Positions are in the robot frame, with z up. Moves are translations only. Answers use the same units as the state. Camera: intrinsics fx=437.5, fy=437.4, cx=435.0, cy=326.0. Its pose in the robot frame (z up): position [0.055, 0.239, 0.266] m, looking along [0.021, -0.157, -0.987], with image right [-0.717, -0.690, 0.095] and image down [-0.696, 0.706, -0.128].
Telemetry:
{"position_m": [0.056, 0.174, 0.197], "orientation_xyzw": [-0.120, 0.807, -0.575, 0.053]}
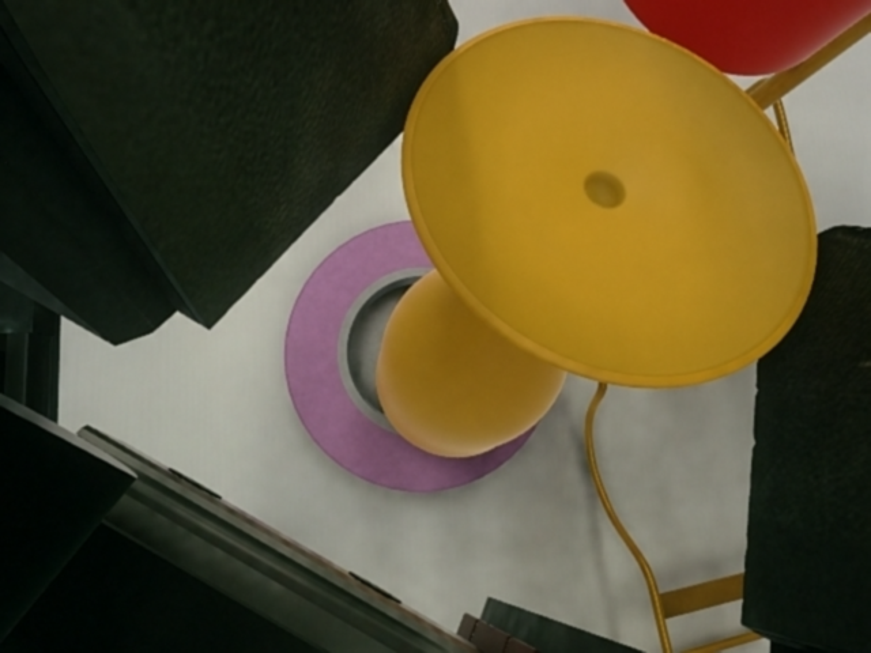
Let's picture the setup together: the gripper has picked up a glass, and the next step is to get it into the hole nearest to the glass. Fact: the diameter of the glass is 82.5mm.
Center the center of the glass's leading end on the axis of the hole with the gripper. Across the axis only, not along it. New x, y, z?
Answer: [0.077, 0.175, 0.197]
